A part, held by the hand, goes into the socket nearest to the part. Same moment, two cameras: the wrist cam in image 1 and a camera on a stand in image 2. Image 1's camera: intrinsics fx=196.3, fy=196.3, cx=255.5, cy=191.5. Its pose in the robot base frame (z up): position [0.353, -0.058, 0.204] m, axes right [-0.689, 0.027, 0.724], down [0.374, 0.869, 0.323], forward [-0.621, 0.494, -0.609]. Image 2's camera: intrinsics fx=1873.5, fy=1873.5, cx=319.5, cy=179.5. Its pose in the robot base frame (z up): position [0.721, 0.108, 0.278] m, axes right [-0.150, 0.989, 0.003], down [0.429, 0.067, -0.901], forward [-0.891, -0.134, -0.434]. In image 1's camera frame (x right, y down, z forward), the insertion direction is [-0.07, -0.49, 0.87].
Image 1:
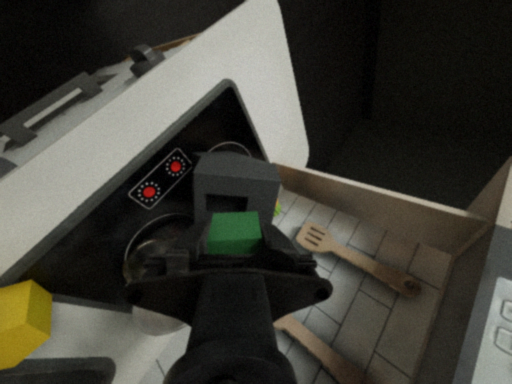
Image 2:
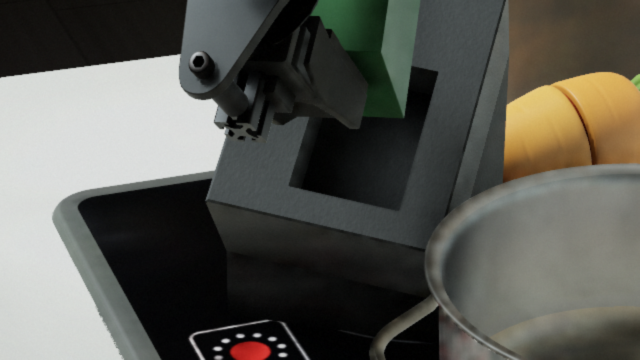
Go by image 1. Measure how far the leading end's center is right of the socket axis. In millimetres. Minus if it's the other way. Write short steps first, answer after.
Leading end at x=236, y=225, socket at x=225, y=208
Gap along the axis ≈ 25.3 mm
Pushed straight in, it lands at x=236, y=208
Its miss has a component of 11.2 px right
Scale that way ≈ 1.02 px/mm
Offset = 11.2 / 1.02 = 11.0 mm
So: 11.0

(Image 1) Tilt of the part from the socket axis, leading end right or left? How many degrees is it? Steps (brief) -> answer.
Leading end at x=236, y=225
30 mm back along its center line: x=235, y=248
If it were straight, that would be at x=235, y=251
The difference has a component of 0.2 px right
At about 1.36 px/mm, that's 0.2 / 1.36 = 0.1 mm
Its back end leans asin(0.1 / 30) = 0° that way
So: 0°

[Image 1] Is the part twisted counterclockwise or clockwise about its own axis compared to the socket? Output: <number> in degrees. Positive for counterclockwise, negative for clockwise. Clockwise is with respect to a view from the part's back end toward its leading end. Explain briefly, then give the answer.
Across its leading end, its midline runs from x=214, y=226 to x=257, y=224
Matched to the socket, that would run from x=214, y=223 to x=257, y=226
So it's rolled about 8° counterclockwise
So: 8

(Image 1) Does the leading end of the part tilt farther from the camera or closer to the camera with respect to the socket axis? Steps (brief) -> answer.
Leading end at x=236, y=225
30 mm back along its center line: x=235, y=248
If it were straight, that would be at x=235, y=251
The difference has a component of 2.8 px closer to the camera
At about 0.99 px/mm, that's 2.8 / 0.99 = 2.8 mm
Its back end leans asin(2.8 / 30) = 5° that way, so its leading end points farther from the camera
So: Farther

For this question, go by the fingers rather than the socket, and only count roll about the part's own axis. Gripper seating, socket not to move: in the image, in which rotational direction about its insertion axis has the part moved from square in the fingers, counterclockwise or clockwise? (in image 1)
Counterclockwise

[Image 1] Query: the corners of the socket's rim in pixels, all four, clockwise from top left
x=203, y=193, x=248, y=197, x=245, y=222, x=203, y=219

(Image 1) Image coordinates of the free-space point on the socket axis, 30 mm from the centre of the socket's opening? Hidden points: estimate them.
x=222, y=228

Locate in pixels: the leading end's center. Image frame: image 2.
x=363, y=51

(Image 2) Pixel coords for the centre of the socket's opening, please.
x=364, y=128

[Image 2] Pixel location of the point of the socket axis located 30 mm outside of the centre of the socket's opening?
x=354, y=81

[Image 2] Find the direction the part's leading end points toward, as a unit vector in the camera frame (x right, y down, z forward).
[0.19, 0.39, 0.90]

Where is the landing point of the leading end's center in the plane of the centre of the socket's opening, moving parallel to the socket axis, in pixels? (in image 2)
x=371, y=91

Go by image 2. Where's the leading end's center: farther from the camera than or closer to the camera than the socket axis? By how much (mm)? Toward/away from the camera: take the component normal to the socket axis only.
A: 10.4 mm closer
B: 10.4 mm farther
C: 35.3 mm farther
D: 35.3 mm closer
B

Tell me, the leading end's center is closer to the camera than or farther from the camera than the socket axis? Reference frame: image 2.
Farther

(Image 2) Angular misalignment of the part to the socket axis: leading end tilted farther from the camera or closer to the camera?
Closer
